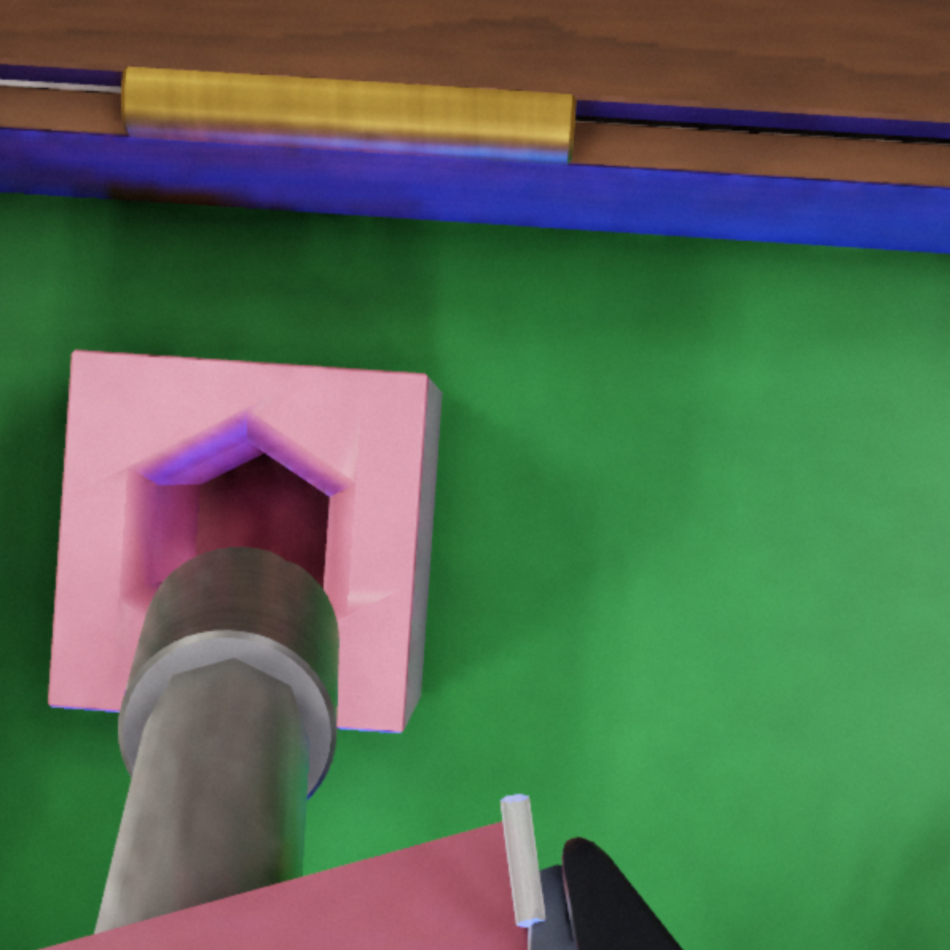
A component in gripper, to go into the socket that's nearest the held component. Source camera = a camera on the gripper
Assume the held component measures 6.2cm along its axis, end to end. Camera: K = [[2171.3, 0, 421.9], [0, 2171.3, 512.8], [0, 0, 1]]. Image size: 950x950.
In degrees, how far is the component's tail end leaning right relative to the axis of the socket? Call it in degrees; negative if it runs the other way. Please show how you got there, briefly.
Leading end at (241, 638)
30 mm back along its center line: (206, 877)
If it were straight, that would be at (153, 685)
The difference has a component of 47.6 px right
At about 22.24 px/mm, that's 47.6 / 22.24 = 2.1 mm
Its tail end leans asin(2.1 / 30) = 4° that way, so its leading end points left
Answer: +4

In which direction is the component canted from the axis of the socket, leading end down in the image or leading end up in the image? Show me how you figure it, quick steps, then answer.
Leading end at (241, 638)
30 mm back along its center line: (206, 877)
If it were straight, that would be at (153, 685)
The difference has a component of 195.9 px down in the image
At about 22.35 px/mm, that's 195.9 / 22.35 = 8.8 mm
Its tail end leans asin(8.8 / 30) = 17° that way, so its leading end points up in the image
Answer: Up

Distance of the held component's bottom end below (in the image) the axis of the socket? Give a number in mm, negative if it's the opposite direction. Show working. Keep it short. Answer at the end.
Leading end at (241, 638), socket at (237, 541)
Gap along the axis ≈ 30.3 mm
Pushed straight in, it lands at (296, 608)
Its miss has a component of 66.3 px down in the image
Scale that way ≈ 13.86 px/mm
Offset = 66.3 / 13.86 = 4.8 mm
Answer: +4.8
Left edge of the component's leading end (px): (143, 640)
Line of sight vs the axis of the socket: 8°
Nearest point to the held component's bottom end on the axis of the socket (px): (168, 555)
